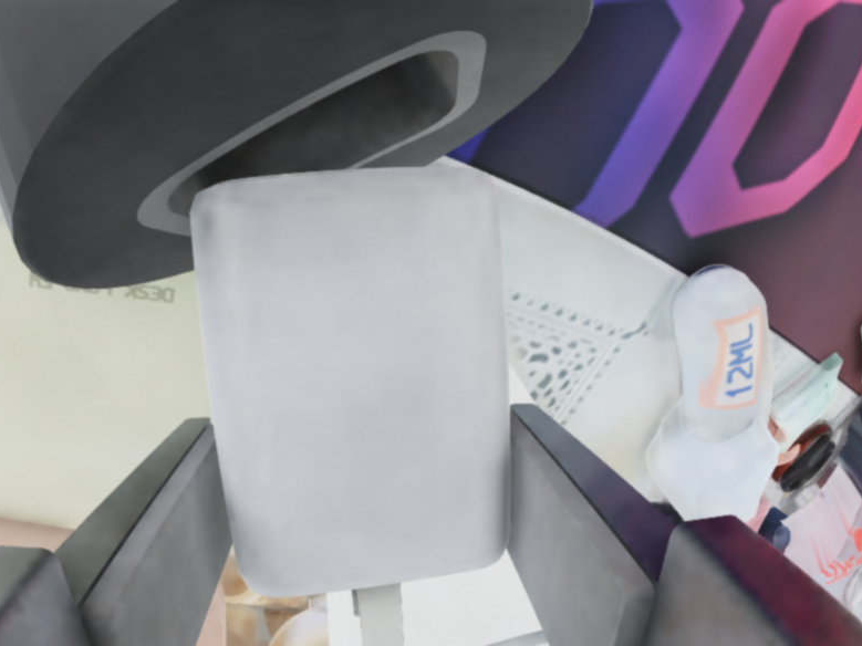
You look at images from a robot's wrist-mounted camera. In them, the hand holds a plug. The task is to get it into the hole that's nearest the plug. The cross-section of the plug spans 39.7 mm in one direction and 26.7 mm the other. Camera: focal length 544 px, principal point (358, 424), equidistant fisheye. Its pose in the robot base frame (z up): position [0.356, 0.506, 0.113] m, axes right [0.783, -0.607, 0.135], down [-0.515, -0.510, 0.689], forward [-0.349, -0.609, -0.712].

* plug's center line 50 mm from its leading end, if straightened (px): (492, 503)
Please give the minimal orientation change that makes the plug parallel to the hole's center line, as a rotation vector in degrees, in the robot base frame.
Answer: [1, 13, 18]
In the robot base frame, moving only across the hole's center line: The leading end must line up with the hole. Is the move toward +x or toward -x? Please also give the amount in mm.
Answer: -x, 0.2 mm
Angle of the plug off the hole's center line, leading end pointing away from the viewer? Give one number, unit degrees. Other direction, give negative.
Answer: -3
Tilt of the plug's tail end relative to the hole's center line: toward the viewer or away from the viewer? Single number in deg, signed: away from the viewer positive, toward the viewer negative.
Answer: 3
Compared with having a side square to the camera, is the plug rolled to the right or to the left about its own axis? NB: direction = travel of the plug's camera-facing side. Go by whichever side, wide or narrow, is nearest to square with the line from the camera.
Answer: right
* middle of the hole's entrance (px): (322, 147)
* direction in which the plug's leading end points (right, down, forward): [-0.08, -0.97, -0.24]
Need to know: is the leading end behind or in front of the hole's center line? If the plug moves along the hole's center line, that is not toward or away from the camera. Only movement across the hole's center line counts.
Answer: in front
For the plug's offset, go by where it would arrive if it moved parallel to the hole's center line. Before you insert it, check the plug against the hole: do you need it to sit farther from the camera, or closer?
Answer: Farther
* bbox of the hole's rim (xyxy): [145, 35, 460, 231]
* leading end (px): (339, 185)
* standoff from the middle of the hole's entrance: 7.6 mm
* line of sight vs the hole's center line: 70°
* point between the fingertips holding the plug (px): (362, 467)
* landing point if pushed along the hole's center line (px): (316, 141)
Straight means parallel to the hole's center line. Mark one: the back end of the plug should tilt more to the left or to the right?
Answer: right
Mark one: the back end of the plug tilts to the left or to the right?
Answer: left
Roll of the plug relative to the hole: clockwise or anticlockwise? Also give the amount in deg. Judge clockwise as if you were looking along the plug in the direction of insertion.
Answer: clockwise, 15°
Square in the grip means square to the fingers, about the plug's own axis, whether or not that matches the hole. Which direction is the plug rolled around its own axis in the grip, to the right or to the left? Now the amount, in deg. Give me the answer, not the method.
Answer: right, 7°
